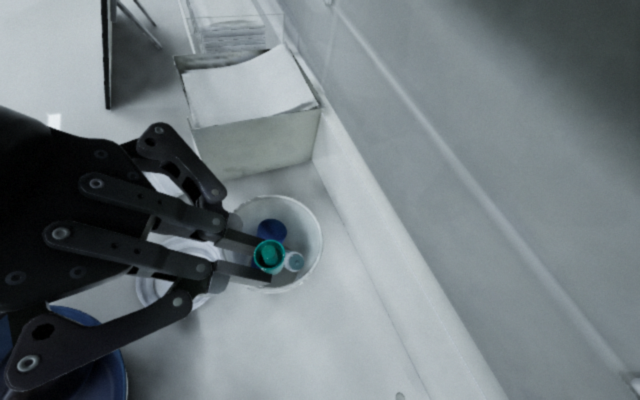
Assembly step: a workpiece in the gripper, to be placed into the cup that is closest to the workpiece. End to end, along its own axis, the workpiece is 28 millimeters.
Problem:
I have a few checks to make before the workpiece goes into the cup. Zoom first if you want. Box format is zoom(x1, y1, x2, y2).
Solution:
zoom(120, 100, 420, 400)
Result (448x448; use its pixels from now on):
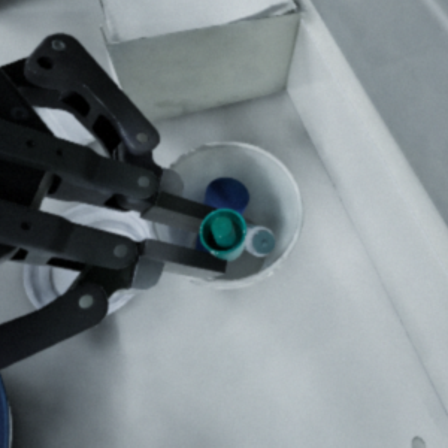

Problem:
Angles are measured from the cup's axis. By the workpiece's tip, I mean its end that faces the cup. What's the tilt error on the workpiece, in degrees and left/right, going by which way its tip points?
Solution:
5° right

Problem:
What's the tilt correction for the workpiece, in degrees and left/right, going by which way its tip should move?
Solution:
5° left

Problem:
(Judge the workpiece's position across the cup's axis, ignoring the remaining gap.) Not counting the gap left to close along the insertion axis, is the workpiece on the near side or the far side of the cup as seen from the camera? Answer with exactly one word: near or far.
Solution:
near

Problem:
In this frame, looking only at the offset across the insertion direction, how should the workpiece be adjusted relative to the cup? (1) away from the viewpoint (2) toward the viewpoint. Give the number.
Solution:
1

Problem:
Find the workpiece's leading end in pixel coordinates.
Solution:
[228, 244]

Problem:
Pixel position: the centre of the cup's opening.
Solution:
[228, 206]

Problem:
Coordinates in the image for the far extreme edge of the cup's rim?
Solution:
[227, 143]

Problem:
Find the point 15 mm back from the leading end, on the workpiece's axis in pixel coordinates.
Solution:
[225, 235]

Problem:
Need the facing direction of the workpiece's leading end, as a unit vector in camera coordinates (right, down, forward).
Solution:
[-0.08, 0.49, 0.87]

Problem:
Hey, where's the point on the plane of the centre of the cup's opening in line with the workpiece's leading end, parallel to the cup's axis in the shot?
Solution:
[228, 260]

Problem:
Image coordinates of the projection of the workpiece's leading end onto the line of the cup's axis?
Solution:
[228, 182]
